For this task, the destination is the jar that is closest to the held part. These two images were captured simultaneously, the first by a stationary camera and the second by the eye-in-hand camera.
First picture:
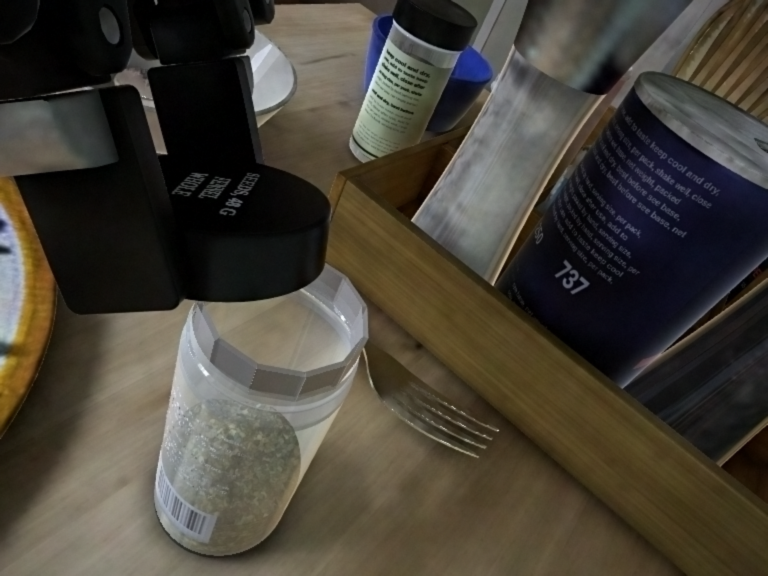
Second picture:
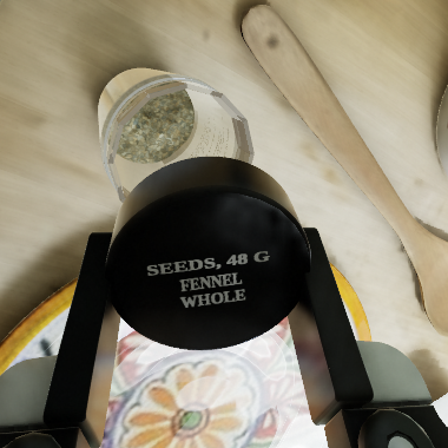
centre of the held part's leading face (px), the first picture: (217, 247)
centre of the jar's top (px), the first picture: (288, 304)
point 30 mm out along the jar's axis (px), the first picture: (323, 207)
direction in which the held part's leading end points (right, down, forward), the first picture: [-0.19, 0.87, 0.46]
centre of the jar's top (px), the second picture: (186, 158)
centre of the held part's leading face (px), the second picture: (207, 237)
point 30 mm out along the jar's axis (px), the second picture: (221, 197)
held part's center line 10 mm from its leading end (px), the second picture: (209, 266)
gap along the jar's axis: 11.2 mm
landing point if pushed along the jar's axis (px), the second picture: (195, 219)
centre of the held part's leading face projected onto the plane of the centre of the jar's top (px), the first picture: (209, 282)

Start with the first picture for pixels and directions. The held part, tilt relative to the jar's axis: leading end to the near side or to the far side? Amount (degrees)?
near side, 15.1 degrees

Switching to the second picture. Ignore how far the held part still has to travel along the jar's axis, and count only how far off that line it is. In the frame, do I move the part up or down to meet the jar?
up

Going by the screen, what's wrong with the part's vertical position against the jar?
It's low

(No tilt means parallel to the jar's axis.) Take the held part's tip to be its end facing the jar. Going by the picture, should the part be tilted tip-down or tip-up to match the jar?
tip-down

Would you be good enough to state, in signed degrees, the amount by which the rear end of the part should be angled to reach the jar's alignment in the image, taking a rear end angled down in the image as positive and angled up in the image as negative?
-11.4°
